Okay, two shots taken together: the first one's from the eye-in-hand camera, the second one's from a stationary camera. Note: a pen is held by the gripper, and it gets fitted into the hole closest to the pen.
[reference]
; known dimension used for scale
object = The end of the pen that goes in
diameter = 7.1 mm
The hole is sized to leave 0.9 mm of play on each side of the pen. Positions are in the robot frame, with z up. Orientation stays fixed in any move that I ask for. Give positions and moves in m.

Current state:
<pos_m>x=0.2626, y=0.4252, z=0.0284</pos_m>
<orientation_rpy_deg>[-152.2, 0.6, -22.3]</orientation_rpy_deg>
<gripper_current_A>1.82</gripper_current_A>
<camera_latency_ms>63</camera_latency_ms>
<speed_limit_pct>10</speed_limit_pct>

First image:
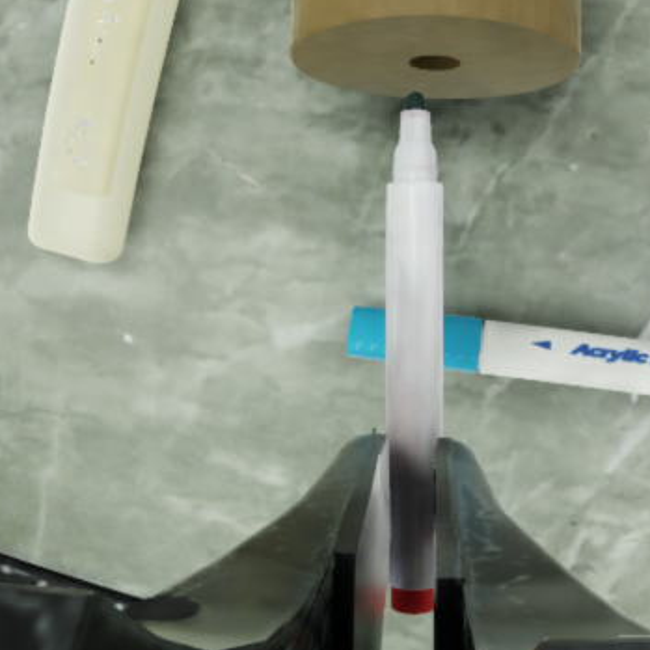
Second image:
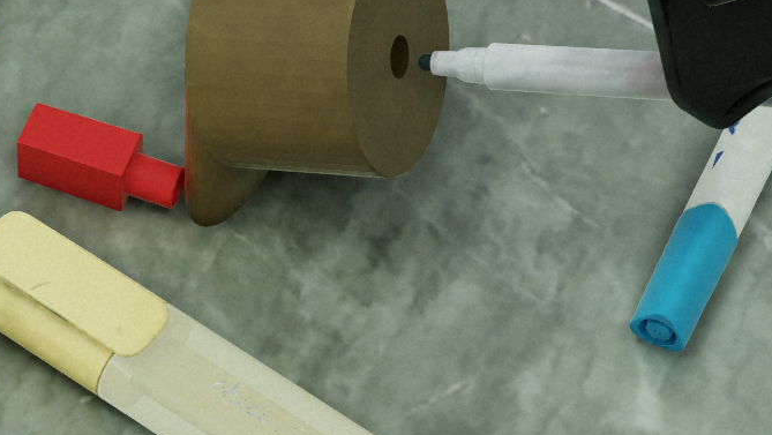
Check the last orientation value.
[-152.2, 0.6, -22.3]

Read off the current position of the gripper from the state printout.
x=0.2626, y=0.4252, z=0.0284
